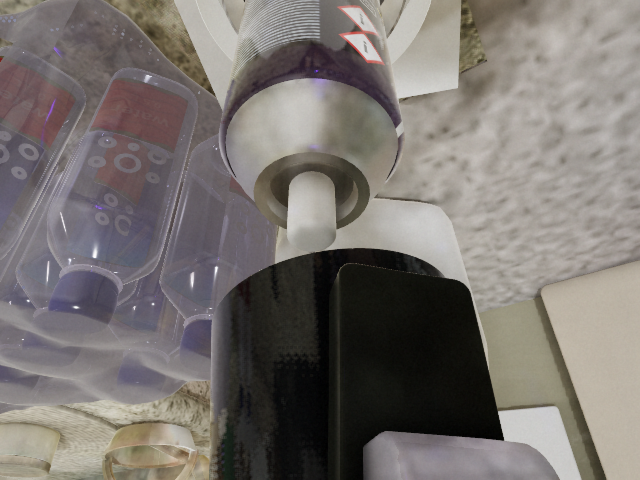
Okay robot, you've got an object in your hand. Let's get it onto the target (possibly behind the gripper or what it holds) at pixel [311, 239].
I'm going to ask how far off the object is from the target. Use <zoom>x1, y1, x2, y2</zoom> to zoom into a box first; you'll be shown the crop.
<zoom>200, 90, 560, 450</zoom>
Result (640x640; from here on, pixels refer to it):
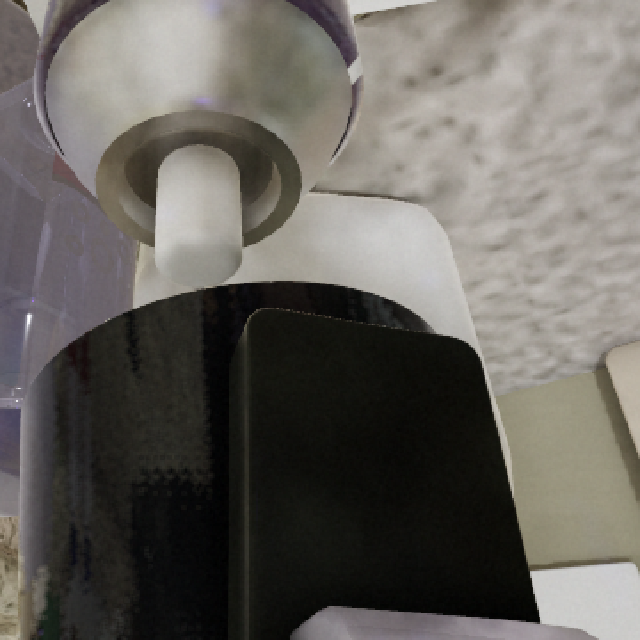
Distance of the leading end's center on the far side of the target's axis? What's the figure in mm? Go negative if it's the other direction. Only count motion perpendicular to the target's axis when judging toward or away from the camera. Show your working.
Leading end at x=237, y=413, target at x=198, y=265
Gap along the axis ≈ 20.2 mm
Pushed straight on, it lands at x=233, y=282
Its miss has a component of 17.8 px further from the camera
Scale that way ≈ 4.5 px/mm
Offset = 17.8 / 4.5 = 4.0 mm
Final answer: 4.0
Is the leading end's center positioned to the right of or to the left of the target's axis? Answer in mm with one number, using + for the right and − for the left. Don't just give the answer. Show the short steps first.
Leading end at x=237, y=413, target at x=198, y=265
Gap along the axis ≈ 20.2 mm
Pushed straight on, it lands at x=233, y=282
Its miss has a component of 35.2 px to the right
Scale that way ≈ 7.33 px/mm
Offset = 35.2 / 7.33 = 4.8 mm
Final answer: 4.8
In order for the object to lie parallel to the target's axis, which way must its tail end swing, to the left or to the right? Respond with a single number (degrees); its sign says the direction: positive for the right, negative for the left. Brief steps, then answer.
Leading end at x=237, y=413
10 mm back along its center line: x=250, y=489
If it were straight, that would be at x=240, y=490
The difference has a component of 10.0 px to the right
At about 8.67 px/mm, that's 10.0 / 8.67 = 1.2 mm
Its tail end leans asin(1.2 / 10) = 7° that way, so its leading end points to the left
Final answer: -7
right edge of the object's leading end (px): x=443, y=389
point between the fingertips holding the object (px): x=269, y=459
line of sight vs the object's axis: 61°
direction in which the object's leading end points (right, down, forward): [-0.12, -0.77, 0.63]
